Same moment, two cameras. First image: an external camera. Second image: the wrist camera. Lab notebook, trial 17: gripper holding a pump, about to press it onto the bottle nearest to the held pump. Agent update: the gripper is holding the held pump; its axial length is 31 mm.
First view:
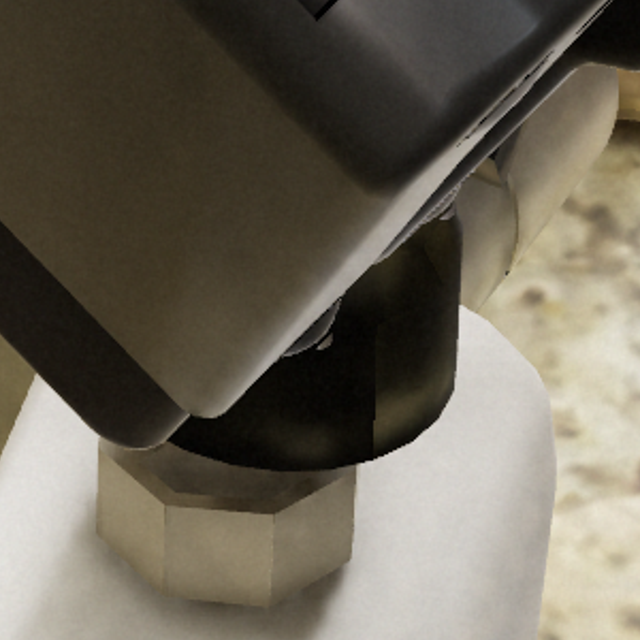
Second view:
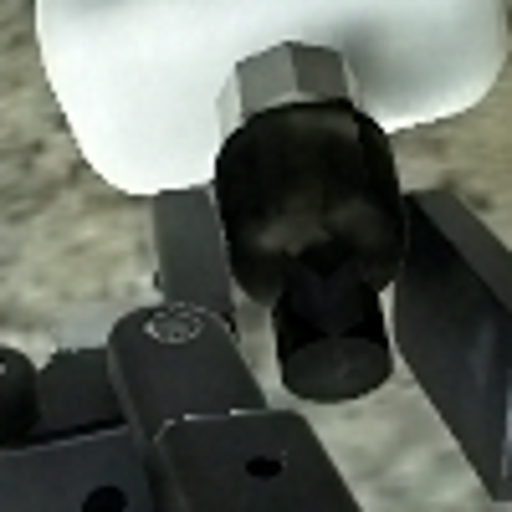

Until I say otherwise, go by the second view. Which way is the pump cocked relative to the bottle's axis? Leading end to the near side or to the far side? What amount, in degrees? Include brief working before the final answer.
If it were straight, the pump would be seen about 51° from end-on
It's seen about 52° from end-on
Its back end leans 52 - 51 = 1° to the far side, so its leading end points to the near side
Answer: 1° to the near side
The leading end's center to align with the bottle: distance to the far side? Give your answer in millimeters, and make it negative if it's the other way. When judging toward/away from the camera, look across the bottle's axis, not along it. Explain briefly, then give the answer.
The second view: leading end at [301, 165], bottle at [295, 139]
The first view: leading end at [273, 360], bottle at [231, 421]
Let g be the gap along the axis, d the offset away from the second view's camera, and s the offset to the right in the second view
s ≈ 0.2 mm
In the second view it looks 3.4 mm out along the axis: 0.77 g + 0.64 d = 3.4
In the first view it looks 2.8 mm across the axis (right is positive): -0.94 d - 0.33 s = 2.8
Solving: g = 6.9 mm, d = -3.0 mm
Answer: 3.0
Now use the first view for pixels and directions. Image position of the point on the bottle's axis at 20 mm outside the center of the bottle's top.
[239, 206]
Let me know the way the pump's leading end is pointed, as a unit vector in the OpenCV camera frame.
[0.02, 0.75, 0.66]
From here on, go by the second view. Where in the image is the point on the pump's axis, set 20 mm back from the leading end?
[323, 296]
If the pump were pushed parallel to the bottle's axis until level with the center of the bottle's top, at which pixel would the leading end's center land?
[294, 125]
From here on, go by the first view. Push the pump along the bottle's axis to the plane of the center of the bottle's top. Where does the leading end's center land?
[270, 434]
